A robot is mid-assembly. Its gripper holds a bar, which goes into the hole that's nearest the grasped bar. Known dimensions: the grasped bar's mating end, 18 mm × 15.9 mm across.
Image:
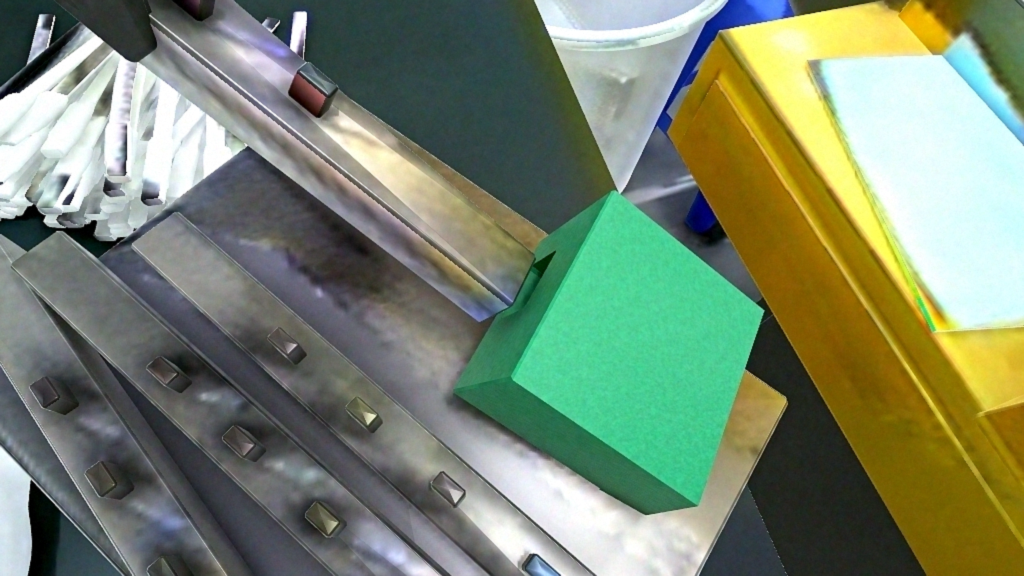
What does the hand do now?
Tilt the bar's back end 2.9 deg toward the bottom of the picture and 5.1 deg away from the viewer, pivoting on its leading end. Twist it 11.1 deg clockwise, as seen from its back end. Shift the bar 3.9 mm toward the top of the picture and 3.2 mm away from the viewer. Then guide it straight in.
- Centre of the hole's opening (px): (527, 285)
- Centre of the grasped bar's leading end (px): (509, 290)
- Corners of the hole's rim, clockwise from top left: (530, 266), (557, 249), (524, 307), (498, 319)
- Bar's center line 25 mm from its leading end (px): (434, 230)
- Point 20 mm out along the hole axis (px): (466, 241)
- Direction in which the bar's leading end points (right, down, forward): [0.75, 0.60, 0.29]
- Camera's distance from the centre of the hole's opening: 14.5 cm
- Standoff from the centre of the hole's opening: 3.7 mm
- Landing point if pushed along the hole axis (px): (521, 298)
